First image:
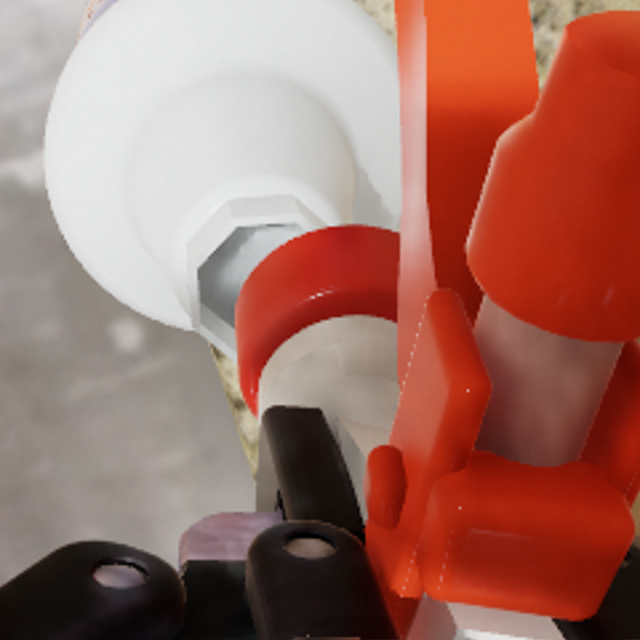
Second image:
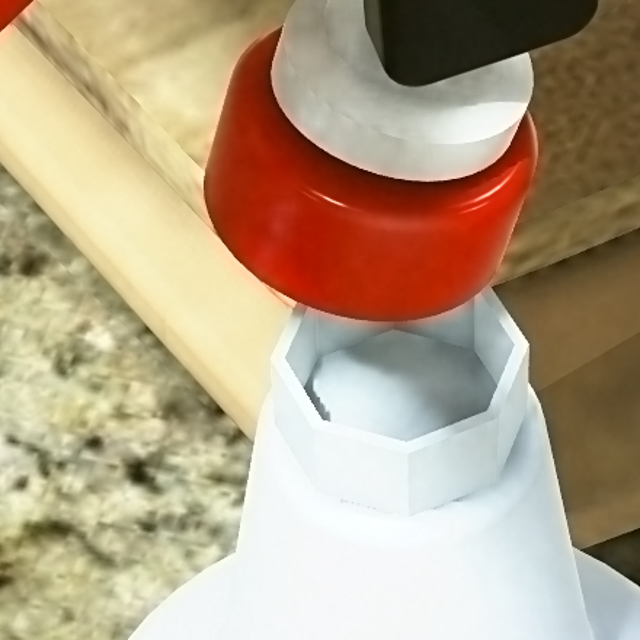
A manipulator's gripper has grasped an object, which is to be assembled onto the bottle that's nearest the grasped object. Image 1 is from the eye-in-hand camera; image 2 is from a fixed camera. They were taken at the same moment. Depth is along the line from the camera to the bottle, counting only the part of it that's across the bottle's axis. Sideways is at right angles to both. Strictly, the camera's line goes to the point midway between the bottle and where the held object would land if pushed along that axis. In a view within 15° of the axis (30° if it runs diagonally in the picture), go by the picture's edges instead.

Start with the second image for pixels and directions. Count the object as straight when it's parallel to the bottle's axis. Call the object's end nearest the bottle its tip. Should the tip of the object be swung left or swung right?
It should be swung right.
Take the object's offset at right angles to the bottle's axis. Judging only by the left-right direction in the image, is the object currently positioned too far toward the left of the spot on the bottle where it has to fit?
Yes
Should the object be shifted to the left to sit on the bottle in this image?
No
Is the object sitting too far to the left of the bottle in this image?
Yes
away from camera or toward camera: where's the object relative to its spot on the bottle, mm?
away from camera, 9.0 mm
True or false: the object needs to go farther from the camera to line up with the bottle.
False
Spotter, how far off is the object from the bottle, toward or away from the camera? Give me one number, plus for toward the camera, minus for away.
-9.0 mm
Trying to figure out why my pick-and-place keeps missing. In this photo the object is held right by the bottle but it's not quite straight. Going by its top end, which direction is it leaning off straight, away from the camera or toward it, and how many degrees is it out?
Away from the camera, 4°
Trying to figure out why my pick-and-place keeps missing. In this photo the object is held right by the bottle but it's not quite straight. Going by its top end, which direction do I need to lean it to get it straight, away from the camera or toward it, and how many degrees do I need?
Toward the camera, 4°
